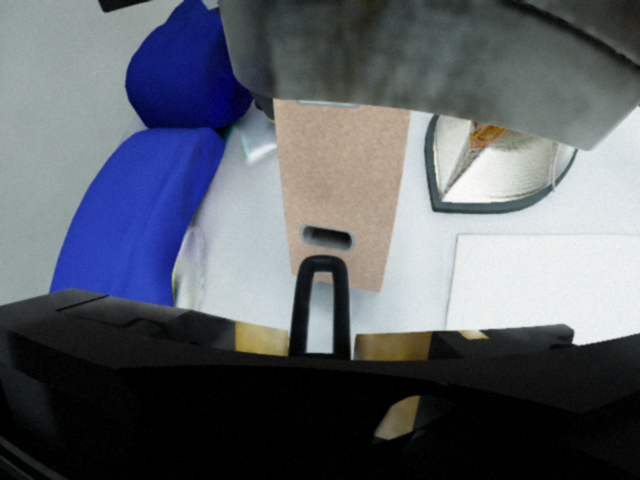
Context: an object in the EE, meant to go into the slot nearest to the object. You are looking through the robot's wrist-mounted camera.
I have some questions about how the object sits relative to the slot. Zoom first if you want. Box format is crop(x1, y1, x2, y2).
crop(170, 190, 380, 400)
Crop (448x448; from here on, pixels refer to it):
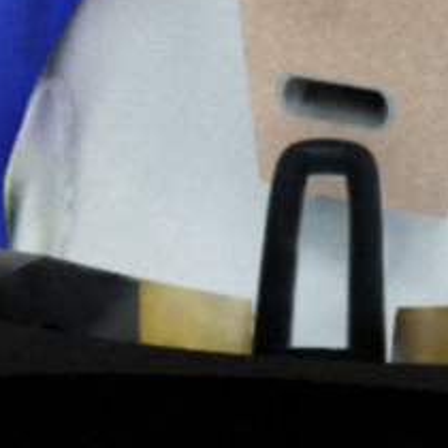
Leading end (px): [327, 143]
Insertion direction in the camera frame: [0.27, -0.65, 0.71]

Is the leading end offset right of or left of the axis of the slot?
Right

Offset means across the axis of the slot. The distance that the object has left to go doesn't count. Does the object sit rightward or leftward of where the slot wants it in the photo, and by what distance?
Rightward, 1.6 mm

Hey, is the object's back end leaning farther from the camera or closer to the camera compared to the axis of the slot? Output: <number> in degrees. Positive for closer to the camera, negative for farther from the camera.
-6
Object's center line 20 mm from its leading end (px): [323, 241]
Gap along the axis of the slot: 17.5 mm
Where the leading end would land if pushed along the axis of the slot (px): [351, 83]

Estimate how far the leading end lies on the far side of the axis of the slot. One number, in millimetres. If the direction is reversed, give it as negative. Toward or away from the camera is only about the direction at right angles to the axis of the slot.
-6.8

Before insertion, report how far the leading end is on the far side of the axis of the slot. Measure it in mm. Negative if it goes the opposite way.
-6.8

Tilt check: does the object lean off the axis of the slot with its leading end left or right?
Left
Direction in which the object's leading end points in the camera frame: [0.04, -0.79, 0.61]
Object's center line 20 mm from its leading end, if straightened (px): [295, 227]
